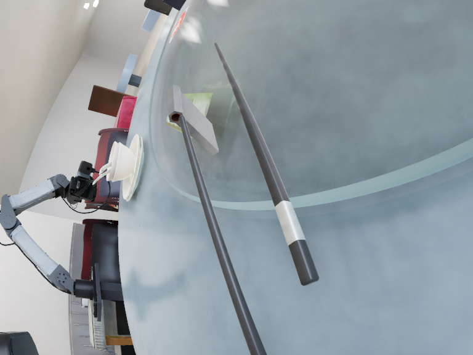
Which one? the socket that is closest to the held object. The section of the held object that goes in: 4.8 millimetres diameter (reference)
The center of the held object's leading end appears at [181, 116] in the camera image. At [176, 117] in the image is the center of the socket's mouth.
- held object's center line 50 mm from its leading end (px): [198, 176]
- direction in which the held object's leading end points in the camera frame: [-0.32, -0.84, 0.44]
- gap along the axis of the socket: 1 mm
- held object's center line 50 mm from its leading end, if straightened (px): [187, 170]
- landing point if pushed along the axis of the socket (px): [181, 115]
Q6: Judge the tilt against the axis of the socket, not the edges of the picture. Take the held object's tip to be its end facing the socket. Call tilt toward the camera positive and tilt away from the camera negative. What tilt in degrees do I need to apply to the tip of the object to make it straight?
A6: -9.6°
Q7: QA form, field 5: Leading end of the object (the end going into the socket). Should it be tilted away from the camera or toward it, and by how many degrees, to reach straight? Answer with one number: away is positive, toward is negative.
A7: 9.6°
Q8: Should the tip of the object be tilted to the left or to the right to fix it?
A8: The tip should be tilted to the right.
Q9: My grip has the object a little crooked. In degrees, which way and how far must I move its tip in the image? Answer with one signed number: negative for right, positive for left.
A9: -6.7°
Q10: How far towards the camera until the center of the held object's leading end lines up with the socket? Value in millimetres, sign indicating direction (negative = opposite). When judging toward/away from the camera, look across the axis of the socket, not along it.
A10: -1
